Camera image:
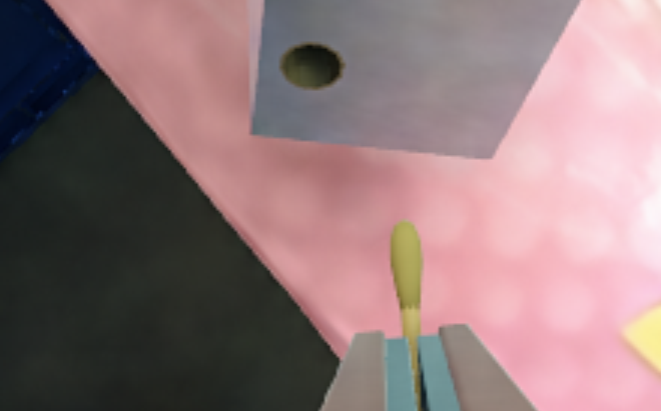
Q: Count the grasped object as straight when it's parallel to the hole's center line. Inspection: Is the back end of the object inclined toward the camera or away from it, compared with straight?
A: The back end is inclined 7.1° away from the camera.
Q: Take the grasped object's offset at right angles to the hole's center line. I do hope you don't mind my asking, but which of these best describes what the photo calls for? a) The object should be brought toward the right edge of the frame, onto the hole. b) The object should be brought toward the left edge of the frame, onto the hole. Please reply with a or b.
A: b
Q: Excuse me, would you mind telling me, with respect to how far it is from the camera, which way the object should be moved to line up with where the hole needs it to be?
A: Nearer the camera
